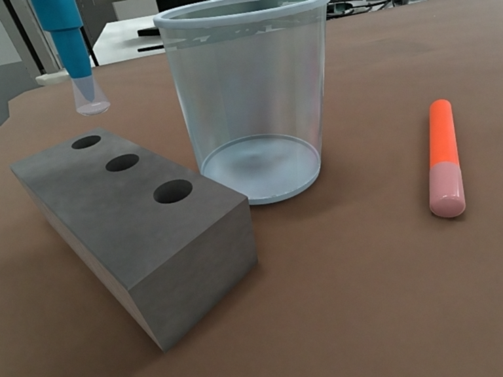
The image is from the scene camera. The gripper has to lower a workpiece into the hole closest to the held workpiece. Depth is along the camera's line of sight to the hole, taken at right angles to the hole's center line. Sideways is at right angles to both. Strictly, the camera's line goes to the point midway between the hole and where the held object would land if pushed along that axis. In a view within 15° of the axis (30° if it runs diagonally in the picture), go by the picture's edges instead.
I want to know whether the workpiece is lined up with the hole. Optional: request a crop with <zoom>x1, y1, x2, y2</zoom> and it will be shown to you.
<zoom>0, 0, 240, 240</zoom>
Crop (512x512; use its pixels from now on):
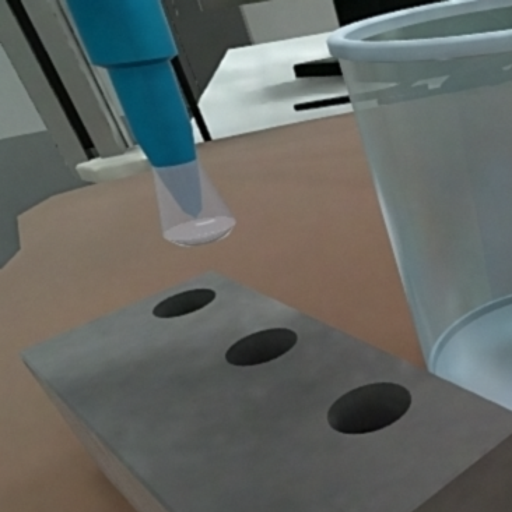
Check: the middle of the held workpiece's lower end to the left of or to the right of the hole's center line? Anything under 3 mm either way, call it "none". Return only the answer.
none
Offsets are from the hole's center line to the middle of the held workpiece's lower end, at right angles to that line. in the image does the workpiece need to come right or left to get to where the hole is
right
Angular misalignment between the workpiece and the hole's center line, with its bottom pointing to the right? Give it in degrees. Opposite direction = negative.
-3
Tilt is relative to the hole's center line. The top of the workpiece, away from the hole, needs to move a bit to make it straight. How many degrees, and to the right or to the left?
3° to the left
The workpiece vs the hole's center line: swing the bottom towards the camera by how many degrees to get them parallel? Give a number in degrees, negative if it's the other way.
-1
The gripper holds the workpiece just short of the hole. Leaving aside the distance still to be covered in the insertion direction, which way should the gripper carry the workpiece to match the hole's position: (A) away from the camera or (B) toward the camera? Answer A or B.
B
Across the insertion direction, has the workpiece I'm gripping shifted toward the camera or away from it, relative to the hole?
It has shifted away from the camera.
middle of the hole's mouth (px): (261, 346)
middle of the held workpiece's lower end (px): (203, 236)
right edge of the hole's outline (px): (296, 334)
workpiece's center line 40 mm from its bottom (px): (124, 28)
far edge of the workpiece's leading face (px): (199, 228)
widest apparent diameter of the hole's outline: 76 px
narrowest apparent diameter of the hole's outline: 32 px
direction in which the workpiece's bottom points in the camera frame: [0.08, 0.83, 0.56]
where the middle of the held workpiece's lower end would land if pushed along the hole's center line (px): (250, 342)
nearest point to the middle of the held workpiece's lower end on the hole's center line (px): (215, 239)
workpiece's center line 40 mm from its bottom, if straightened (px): (110, 30)
